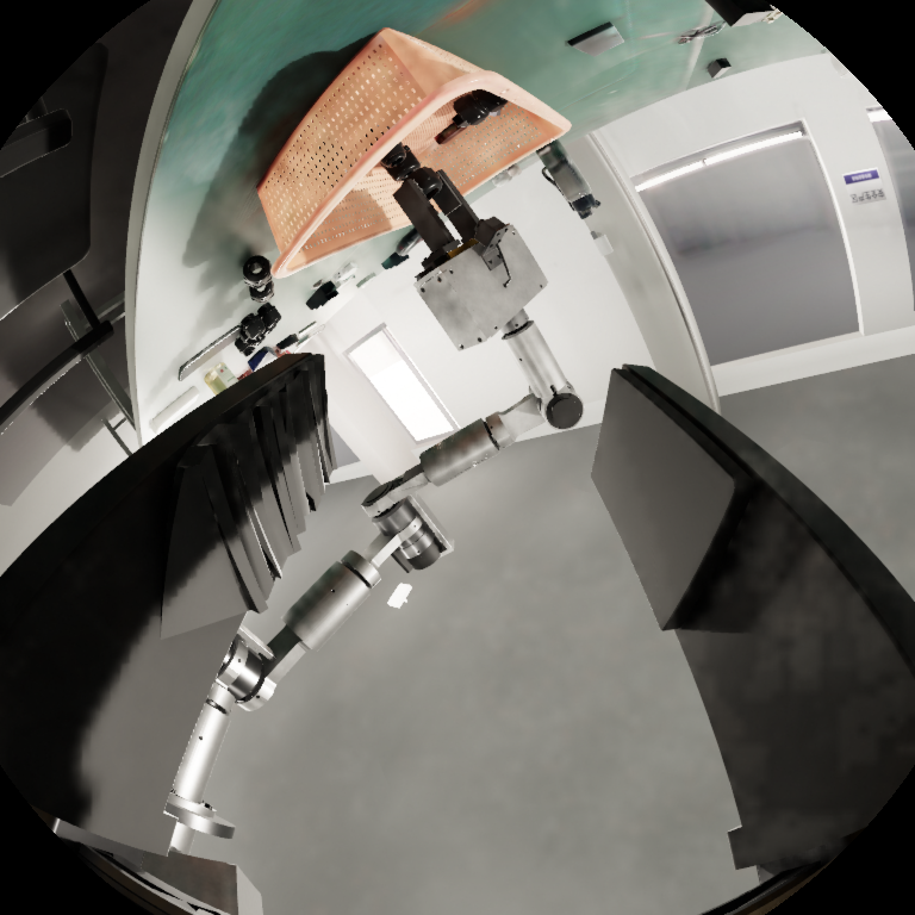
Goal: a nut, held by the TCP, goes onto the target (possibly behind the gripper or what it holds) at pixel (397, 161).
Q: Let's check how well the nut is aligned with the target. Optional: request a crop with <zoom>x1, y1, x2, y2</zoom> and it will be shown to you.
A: <zoom>360, 120, 480, 240</zoom>
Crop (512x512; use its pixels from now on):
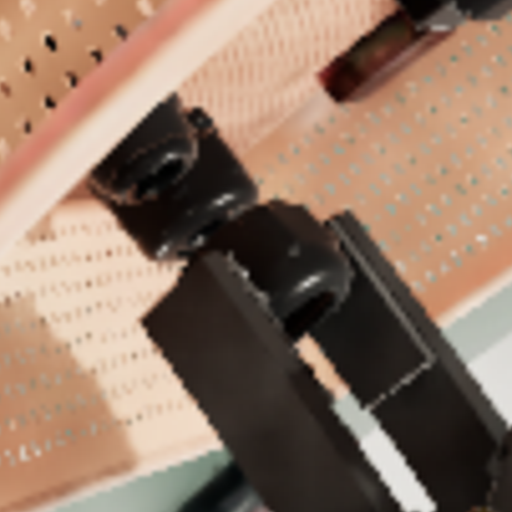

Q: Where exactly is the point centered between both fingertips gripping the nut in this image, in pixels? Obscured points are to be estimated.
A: (247, 264)

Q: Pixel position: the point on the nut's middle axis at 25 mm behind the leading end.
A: (297, 318)

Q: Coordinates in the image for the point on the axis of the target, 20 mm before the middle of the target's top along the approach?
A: (205, 236)

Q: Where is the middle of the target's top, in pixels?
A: (160, 178)

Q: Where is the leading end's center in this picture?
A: (231, 251)

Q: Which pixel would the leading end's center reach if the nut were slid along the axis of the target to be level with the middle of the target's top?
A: (168, 170)

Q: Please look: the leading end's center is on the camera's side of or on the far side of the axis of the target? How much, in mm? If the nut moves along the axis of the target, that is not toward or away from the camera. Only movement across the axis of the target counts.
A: Unclear from this view: somewhere between 7.0 mm to the camera's side and 11.0 mm to the far side. I'd look again from closer, or from another side.

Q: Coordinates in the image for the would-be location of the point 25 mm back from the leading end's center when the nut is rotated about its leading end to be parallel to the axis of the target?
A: (288, 327)

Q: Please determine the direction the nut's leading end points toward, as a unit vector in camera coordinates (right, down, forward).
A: [-0.64, -0.72, -0.27]

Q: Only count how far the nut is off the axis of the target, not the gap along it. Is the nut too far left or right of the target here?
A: right

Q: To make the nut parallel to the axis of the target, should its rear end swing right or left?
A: left

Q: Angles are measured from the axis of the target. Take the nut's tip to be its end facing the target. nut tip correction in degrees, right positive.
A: 7
